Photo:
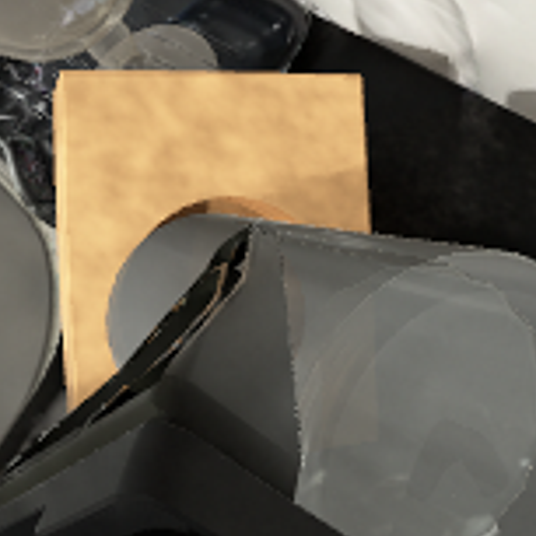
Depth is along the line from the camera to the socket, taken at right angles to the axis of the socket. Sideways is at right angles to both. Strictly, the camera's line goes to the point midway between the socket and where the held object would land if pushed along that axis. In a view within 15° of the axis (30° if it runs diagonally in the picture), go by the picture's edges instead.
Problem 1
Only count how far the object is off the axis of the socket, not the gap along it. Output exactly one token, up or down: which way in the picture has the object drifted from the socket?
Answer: down

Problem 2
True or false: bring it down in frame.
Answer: False

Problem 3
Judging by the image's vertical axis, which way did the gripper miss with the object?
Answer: Down

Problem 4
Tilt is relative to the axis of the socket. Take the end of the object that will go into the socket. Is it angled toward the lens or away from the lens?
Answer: Toward the lens

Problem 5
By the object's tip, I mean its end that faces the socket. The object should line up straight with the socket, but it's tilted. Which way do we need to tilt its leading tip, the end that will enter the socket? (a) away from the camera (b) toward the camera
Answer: a

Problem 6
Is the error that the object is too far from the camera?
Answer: No

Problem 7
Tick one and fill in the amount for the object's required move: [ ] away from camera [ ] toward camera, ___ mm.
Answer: Away from camera, 6.7 mm

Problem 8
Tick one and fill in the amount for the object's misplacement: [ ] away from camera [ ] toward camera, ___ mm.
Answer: Toward camera, 6.7 mm

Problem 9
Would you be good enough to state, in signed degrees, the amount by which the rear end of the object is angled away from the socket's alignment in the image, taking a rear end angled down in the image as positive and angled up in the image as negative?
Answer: +2°

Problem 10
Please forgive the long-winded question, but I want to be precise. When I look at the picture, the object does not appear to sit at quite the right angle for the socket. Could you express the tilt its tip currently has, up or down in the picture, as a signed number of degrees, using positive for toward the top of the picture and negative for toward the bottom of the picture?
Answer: +2°
